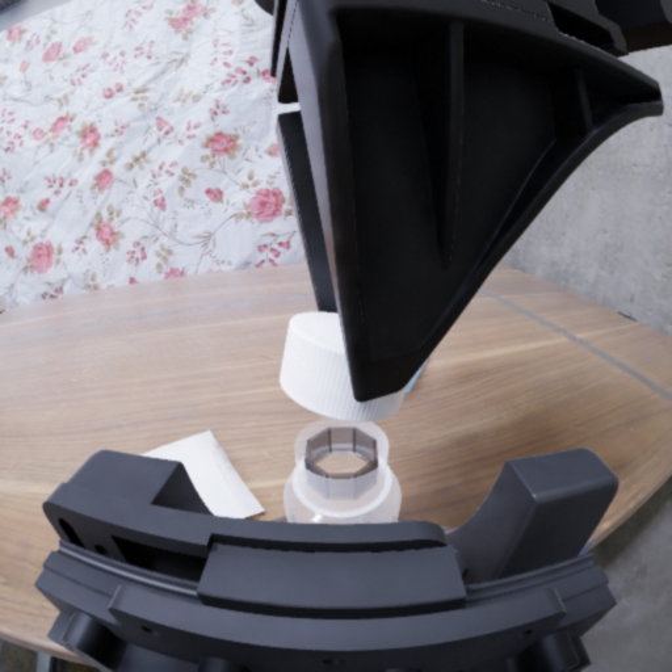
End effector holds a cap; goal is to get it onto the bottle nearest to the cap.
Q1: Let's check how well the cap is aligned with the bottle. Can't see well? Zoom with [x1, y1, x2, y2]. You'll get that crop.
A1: [270, 310, 490, 530]
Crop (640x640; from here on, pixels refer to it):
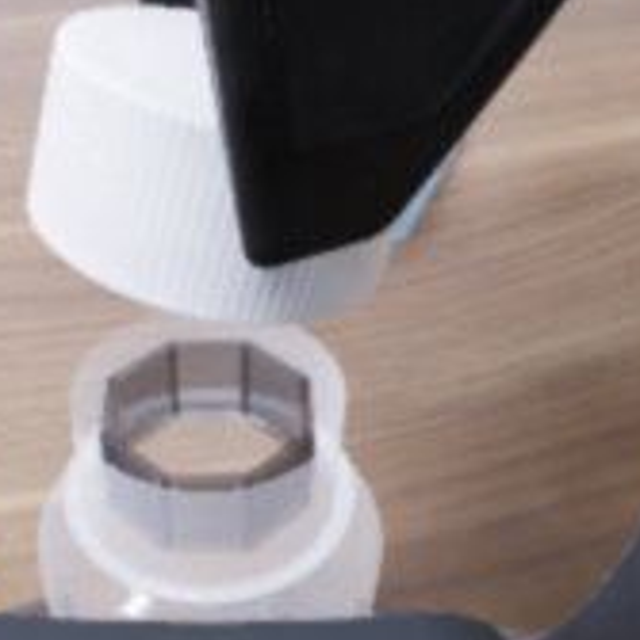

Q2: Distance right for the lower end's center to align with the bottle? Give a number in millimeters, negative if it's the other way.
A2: -0.1

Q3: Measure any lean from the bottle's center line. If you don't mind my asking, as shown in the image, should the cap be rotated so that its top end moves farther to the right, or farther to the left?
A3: Its top end should move 13.0° farther to the left.

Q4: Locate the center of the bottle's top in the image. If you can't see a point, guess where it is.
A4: (207, 405)

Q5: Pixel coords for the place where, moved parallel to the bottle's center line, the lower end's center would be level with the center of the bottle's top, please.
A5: (209, 405)

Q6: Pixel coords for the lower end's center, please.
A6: (206, 225)

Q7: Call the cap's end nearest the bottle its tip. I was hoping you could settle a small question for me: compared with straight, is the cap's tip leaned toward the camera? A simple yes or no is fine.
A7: Yes

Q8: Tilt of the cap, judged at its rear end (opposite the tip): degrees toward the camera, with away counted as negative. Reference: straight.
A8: -6.1°

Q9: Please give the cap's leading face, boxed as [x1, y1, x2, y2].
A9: [26, 149, 380, 326]
